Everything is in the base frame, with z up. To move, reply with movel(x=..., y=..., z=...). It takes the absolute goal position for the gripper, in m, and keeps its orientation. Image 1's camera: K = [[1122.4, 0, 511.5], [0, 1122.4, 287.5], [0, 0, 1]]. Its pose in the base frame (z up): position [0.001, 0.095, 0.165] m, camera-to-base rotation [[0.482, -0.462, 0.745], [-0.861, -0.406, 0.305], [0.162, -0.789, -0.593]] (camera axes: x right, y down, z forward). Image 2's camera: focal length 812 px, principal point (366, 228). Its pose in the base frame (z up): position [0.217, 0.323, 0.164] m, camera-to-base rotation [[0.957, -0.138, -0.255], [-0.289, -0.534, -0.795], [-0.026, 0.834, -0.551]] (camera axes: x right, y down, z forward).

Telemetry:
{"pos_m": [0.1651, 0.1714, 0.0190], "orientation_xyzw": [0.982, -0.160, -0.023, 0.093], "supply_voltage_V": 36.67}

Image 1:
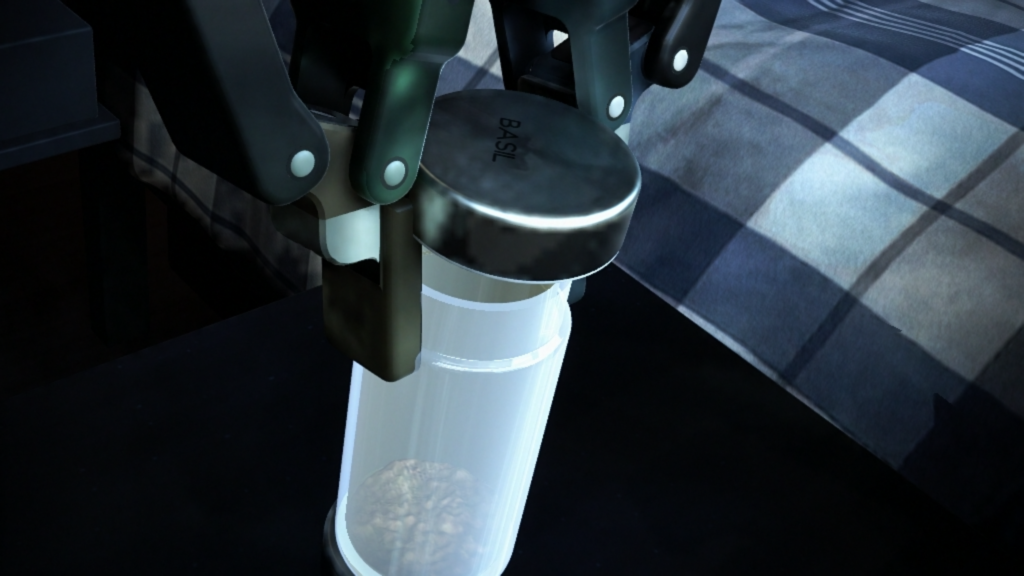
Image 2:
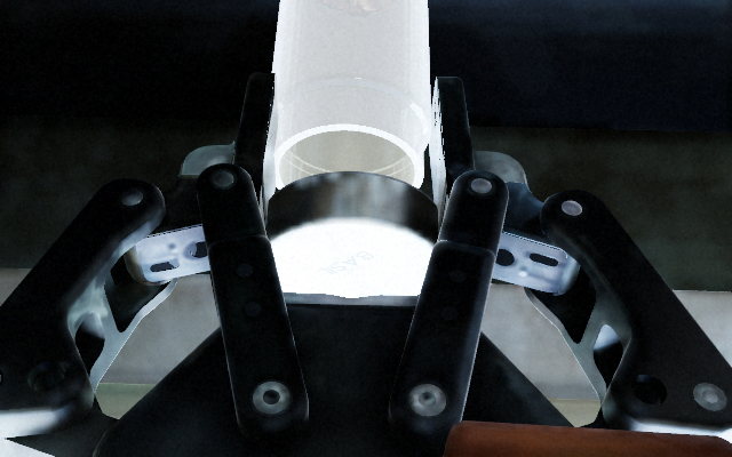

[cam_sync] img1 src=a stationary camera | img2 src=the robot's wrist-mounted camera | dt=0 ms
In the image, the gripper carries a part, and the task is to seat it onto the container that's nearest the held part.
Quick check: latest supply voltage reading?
36.67 V
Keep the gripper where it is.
movel(x=0.1651, y=0.1714, z=0.0190)
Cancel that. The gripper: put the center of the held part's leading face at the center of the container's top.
movel(x=0.1649, y=0.1763, z=0.0081)
